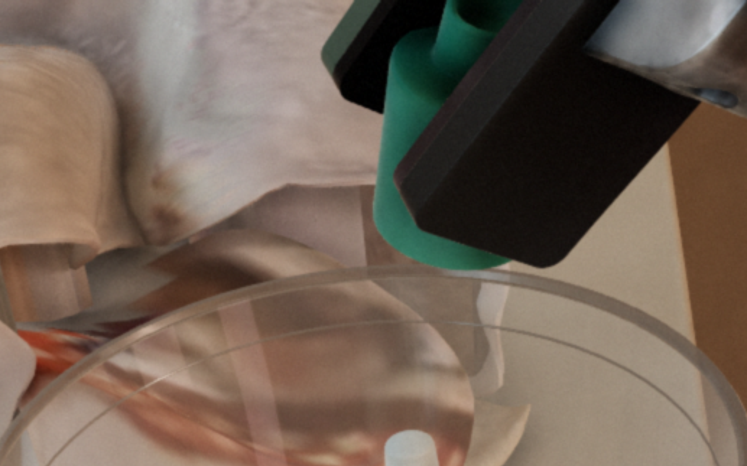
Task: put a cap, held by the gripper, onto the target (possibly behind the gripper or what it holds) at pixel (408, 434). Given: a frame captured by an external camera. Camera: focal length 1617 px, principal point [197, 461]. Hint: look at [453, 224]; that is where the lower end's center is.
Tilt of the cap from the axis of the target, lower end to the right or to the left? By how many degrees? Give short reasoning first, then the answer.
Lower end at [453, 224]
20 mm back along its center line: [484, 73]
If it were straight, that would be at [439, 56]
The difference has a component of 41.4 px to the right
At about 9.63 px/mm, that's 41.4 / 9.63 = 4.3 mm
Its top leans asin(4.3 / 20) = 12° that way, so its lower end points to the left
Answer: Left, 12°
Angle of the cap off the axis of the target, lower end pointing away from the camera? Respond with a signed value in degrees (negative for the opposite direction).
12
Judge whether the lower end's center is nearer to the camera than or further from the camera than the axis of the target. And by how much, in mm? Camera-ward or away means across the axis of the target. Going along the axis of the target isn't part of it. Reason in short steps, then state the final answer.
Lower end at [453, 224], target at [408, 434]
Gap along the axis ≈ 25.0 mm
Pushed straight on, it lands at [467, 407]
Its miss has a component of 21.5 px further from the camera
Scale that way ≈ 4.57 px/mm
Offset = 21.5 / 4.57 = 4.7 mm
Answer: Further, 4.7 mm
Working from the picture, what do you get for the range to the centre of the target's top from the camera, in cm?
19.6 cm
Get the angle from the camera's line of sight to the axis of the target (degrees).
56°
